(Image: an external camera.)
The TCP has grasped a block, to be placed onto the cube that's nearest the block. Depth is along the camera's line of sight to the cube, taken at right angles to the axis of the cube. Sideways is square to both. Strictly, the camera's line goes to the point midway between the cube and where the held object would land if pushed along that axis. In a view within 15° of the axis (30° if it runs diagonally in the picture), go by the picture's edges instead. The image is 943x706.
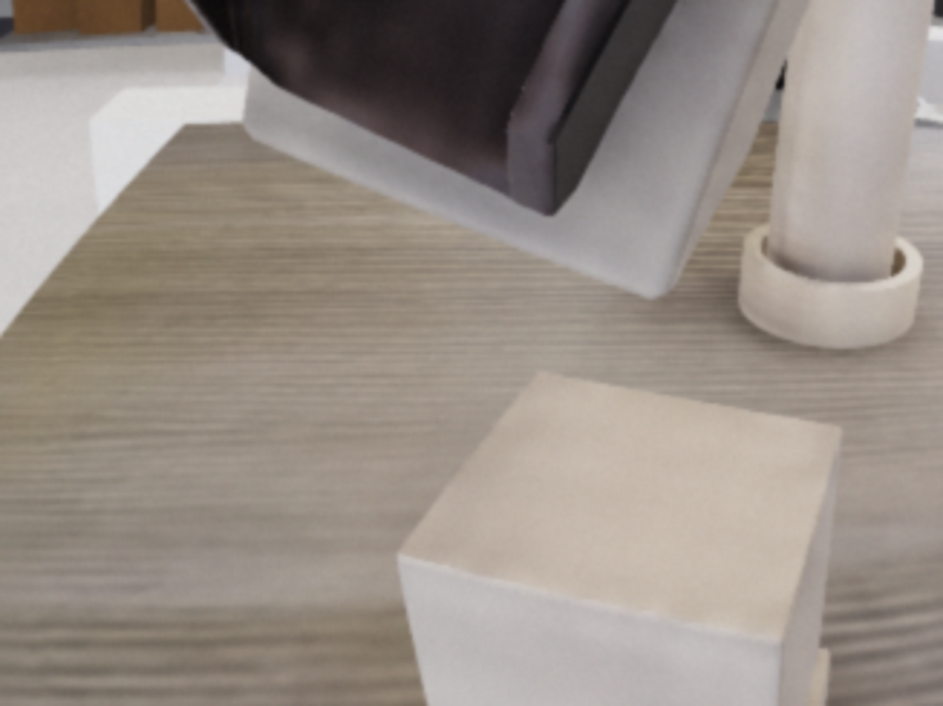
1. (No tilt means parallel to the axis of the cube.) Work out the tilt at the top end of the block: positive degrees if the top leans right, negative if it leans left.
+13°
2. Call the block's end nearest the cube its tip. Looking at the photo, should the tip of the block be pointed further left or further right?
It should be pointed further right.
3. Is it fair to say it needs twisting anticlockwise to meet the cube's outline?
No
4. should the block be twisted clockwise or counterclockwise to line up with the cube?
clockwise
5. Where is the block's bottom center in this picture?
[515, 145]
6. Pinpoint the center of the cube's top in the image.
[637, 483]
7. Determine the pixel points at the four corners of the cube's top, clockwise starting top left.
[534, 365], [846, 423], [788, 641], [389, 552]
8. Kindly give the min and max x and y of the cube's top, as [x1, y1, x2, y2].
[389, 365, 846, 641]
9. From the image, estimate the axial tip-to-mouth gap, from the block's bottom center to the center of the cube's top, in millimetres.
27.4 mm
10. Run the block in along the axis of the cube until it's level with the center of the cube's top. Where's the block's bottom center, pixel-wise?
[523, 469]
